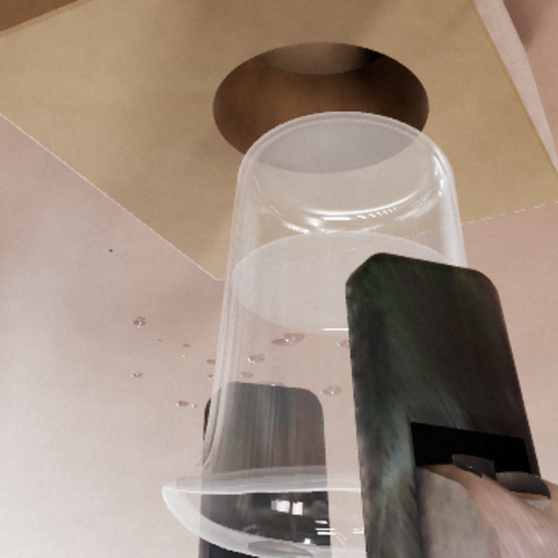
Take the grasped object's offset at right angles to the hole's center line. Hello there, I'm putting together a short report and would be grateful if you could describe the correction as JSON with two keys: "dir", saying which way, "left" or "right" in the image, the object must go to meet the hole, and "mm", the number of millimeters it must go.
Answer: {"dir": "left", "mm": 4.9}
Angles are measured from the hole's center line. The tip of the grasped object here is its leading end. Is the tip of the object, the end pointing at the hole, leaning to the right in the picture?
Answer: Yes
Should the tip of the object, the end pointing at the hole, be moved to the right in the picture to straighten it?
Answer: No
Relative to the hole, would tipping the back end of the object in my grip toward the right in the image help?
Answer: Yes
